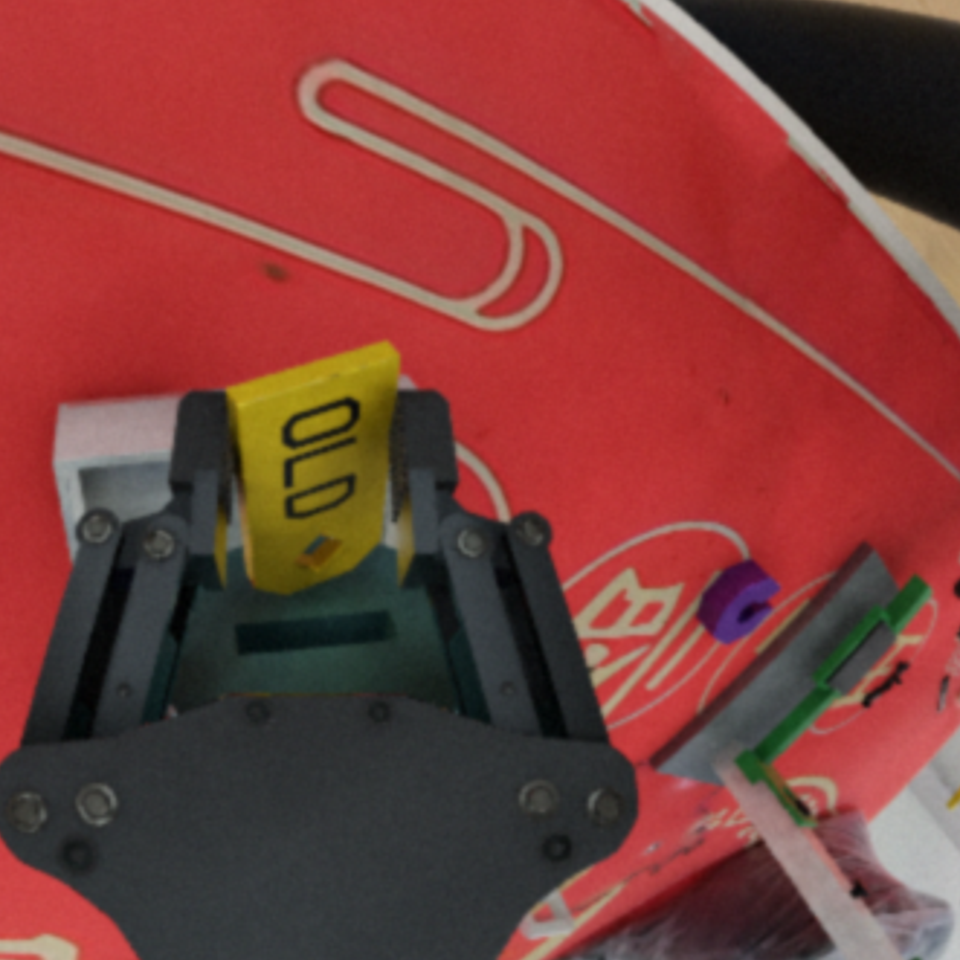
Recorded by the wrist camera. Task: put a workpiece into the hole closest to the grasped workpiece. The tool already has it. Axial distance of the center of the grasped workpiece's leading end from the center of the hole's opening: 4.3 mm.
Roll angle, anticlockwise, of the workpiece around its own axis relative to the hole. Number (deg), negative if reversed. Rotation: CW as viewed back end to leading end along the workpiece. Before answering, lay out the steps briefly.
Across its leading end, its midline runs from (275, 589) to (352, 559)
Matched to the hole, that would run from (272, 579) to (357, 569)
So it's rolled about 17° anticlockwise
Answer: +17
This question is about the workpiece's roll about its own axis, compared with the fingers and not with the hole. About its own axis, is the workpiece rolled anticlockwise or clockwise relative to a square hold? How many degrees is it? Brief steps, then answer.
Across its leading end, its midline runs from (275, 589) to (352, 559)
Square in the fingers, that would run from (272, 574) to (357, 574)
So it's rolled about 25° anticlockwise
Answer: Anticlockwise, 25°
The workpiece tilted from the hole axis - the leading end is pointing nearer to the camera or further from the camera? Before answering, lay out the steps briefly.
Leading end at (314, 574)
50 mm back along its center line: (315, 410)
If it were straight, that would be at (316, 371)
The difference has a component of 31.4 px nearer to the camera
At about 2.58 px/mm, that's 31.4 / 2.58 = 12.2 mm
Its back end leans asin(12.2 / 50) = 14° that way, so its leading end points further from the camera
Answer: Further
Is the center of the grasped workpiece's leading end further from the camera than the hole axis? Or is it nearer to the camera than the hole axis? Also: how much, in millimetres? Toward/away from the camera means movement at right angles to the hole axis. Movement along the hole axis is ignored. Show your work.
Leading end at (314, 574), hole at (315, 632)
Gap along the axis ≈ 4.3 mm
Pushed straight in, it lands at (314, 588)
Its miss has a component of 43.8 px further from the camera
Scale that way ≈ 3.16 px/mm
Offset = 43.8 / 3.16 = 13.9 mm
Answer: Further, 13.9 mm
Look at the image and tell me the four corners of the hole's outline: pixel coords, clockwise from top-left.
(234, 624), (389, 609), (398, 638), (236, 655)
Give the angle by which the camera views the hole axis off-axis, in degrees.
44°
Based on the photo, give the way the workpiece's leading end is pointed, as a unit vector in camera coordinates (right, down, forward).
[-0.04, 0.70, 0.71]
